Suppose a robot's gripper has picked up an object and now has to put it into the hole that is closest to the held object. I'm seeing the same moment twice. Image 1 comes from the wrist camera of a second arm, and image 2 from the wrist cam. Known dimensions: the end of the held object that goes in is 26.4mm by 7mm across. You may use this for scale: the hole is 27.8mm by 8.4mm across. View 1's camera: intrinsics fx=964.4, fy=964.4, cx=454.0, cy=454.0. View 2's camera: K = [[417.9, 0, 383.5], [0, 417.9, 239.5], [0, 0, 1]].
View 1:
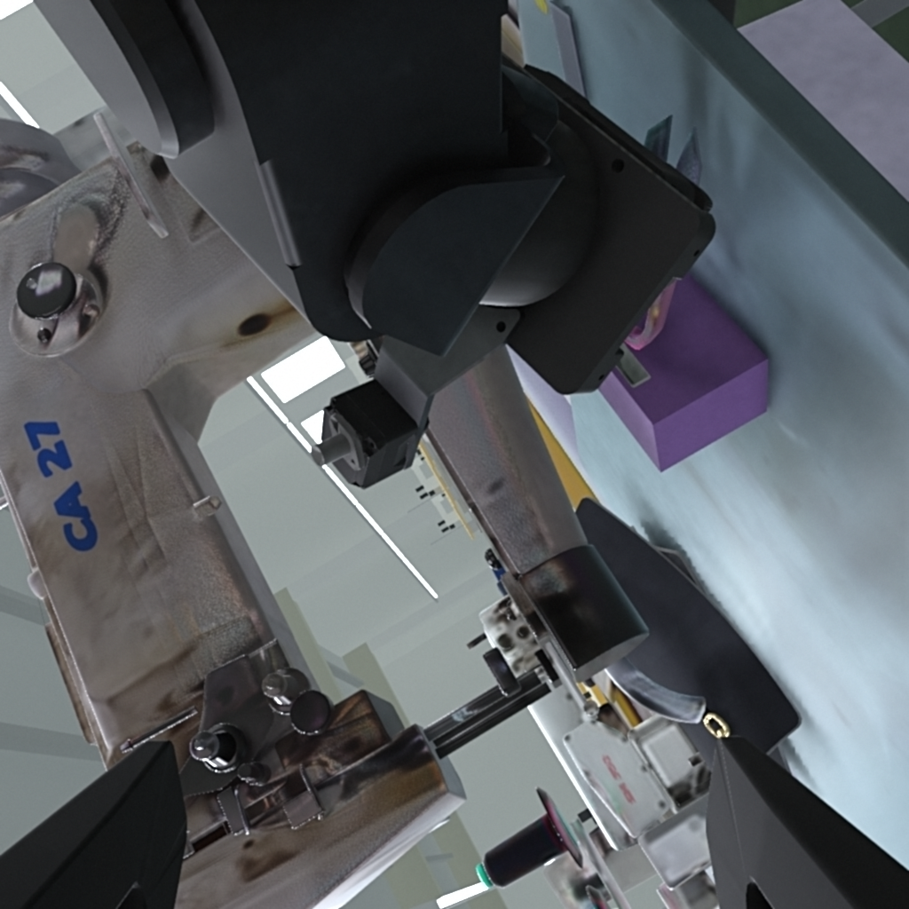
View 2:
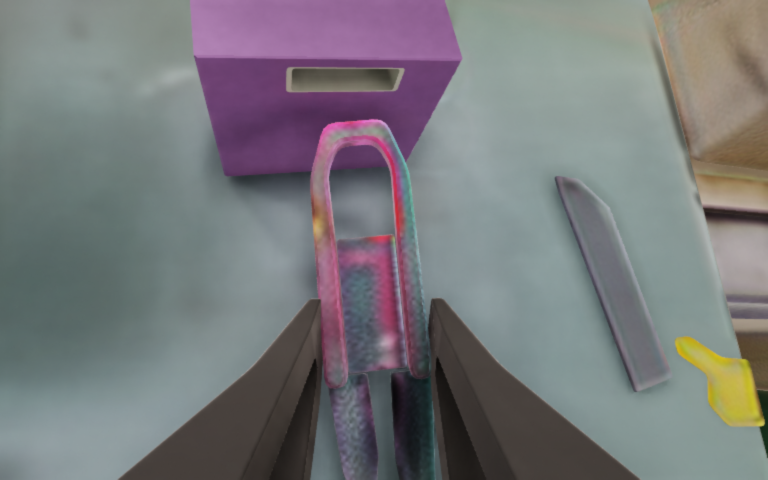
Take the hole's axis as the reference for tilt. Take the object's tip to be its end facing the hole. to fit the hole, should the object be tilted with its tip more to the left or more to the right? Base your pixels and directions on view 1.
right

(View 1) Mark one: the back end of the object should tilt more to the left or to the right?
left

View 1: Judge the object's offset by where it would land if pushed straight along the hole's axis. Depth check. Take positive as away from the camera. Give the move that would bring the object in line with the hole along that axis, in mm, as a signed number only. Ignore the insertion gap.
-3.5

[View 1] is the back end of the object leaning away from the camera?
yes

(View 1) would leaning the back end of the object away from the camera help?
no

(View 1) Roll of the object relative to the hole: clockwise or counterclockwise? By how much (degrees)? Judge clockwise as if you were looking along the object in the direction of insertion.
13° counterclockwise

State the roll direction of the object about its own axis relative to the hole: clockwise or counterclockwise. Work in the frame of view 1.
Counterclockwise
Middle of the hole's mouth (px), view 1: (623, 359)
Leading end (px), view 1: (629, 337)
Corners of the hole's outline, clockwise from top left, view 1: (598, 343), (615, 333), (649, 375), (632, 385)
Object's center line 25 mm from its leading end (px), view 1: (639, 294)
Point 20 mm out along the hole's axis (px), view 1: (618, 331)
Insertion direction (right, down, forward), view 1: [0.26, 0.49, 0.83]
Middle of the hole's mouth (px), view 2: (345, 80)
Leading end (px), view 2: (354, 124)
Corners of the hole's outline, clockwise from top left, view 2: (292, 68), (400, 69), (392, 90), (291, 91)
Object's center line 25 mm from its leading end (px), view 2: (363, 217)
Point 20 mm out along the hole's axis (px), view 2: (359, 146)
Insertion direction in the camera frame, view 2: [-0.19, -0.94, 0.30]
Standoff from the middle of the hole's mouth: 9.8 mm
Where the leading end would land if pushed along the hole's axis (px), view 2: (348, 93)
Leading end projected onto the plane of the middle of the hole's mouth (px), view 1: (632, 350)
